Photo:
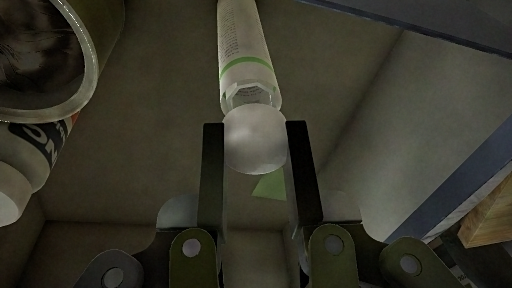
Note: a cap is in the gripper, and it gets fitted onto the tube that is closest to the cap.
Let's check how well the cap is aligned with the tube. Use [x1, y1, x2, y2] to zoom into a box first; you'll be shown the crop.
[200, 60, 310, 170]
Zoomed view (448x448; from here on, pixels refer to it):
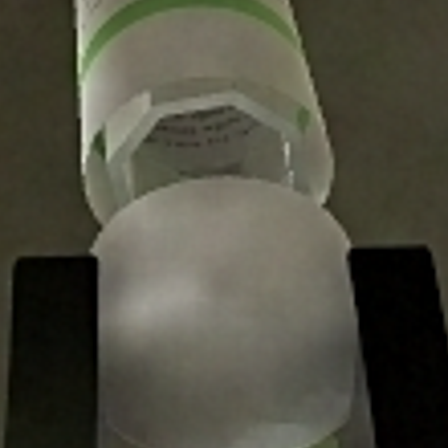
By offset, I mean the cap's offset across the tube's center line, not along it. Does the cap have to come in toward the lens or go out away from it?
in
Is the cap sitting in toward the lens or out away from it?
out
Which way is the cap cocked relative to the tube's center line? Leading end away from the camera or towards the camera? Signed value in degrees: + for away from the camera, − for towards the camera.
0
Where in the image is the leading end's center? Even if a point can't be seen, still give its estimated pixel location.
(220, 276)
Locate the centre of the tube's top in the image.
(209, 177)
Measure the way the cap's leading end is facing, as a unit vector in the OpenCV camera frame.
[-0.07, -0.71, 0.70]
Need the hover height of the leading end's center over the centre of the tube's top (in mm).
9.2 mm
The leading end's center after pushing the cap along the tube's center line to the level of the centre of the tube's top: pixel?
(212, 213)
